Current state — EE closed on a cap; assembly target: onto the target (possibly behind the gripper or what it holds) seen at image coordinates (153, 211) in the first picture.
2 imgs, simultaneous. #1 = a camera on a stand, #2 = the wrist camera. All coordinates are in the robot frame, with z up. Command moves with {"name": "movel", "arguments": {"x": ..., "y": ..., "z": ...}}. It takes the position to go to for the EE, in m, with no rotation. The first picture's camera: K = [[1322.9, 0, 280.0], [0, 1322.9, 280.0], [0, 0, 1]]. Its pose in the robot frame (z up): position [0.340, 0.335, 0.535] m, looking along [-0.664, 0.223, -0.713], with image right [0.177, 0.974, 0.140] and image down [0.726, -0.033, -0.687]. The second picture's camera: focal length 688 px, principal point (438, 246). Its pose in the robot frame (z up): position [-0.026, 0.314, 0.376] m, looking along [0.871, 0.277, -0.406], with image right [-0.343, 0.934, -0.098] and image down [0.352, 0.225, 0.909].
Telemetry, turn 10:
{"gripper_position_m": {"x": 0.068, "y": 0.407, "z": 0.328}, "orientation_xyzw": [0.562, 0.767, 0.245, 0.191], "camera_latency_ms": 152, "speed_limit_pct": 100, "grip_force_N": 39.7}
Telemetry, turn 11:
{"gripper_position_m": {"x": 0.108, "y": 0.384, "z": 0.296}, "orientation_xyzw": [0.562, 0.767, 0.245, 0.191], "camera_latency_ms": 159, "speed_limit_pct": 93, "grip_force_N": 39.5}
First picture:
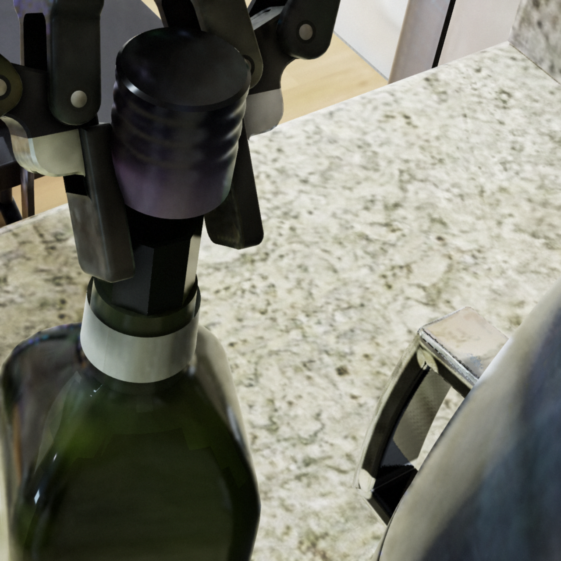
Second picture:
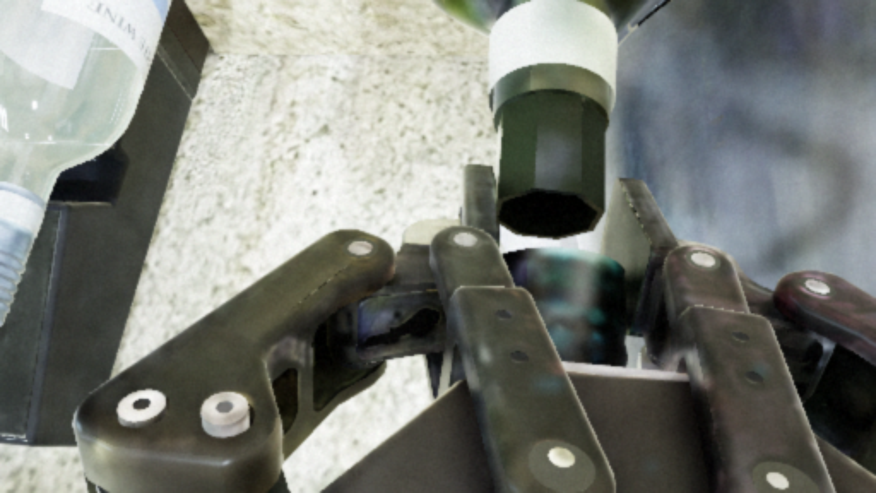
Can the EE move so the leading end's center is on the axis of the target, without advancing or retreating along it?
{"name": "movel", "arguments": {"x": 0.107, "y": 0.381, "z": 0.296}}
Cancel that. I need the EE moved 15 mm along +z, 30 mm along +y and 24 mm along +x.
{"name": "movel", "arguments": {"x": 0.132, "y": 0.414, "z": 0.311}}
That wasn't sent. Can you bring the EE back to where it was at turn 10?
{"name": "movel", "arguments": {"x": 0.068, "y": 0.407, "z": 0.328}}
